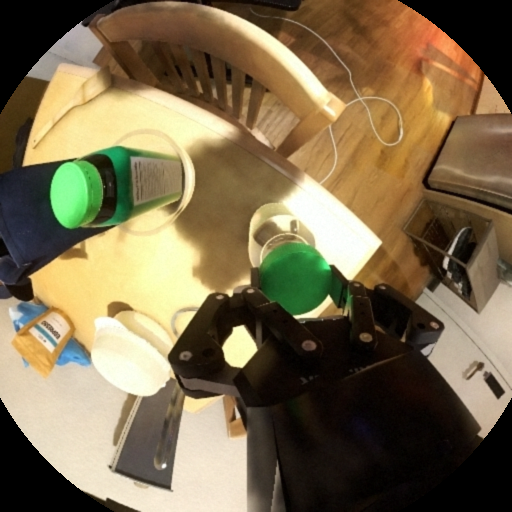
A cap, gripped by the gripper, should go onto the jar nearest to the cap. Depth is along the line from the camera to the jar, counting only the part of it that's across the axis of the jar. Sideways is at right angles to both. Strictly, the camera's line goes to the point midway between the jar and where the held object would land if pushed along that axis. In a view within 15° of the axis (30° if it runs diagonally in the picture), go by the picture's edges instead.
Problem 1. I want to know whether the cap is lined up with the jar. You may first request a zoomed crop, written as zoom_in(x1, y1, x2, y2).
zoom_in(220, 210, 340, 330)
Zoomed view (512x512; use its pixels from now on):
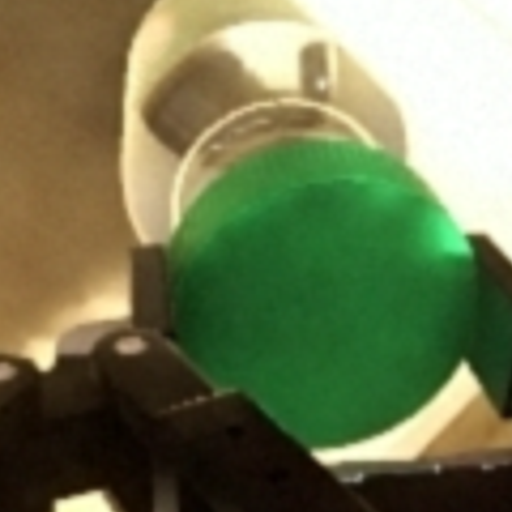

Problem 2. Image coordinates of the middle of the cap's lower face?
[312, 282]

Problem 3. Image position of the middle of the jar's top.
[285, 213]

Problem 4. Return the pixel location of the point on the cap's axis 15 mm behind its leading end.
[328, 322]

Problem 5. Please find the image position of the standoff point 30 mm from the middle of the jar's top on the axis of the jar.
[306, 271]

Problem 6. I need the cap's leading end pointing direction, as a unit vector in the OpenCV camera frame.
[-0.03, -0.39, 0.92]

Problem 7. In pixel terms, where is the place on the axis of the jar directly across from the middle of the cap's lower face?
[315, 296]

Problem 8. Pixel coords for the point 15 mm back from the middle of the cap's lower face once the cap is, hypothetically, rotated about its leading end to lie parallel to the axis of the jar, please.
[326, 322]

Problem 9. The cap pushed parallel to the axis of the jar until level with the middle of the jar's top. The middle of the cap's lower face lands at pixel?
[282, 201]

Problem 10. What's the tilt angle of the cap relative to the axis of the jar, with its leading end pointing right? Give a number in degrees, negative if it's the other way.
-1

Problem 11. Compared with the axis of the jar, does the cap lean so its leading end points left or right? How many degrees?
left, 1 degree

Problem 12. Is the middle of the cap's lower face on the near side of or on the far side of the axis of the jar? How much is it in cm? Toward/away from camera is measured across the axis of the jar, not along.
near side, 0.33 cm

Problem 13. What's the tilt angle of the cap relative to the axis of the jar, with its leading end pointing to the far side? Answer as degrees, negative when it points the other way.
-1

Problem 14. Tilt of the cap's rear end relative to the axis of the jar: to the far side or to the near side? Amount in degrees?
far side, 1 degree
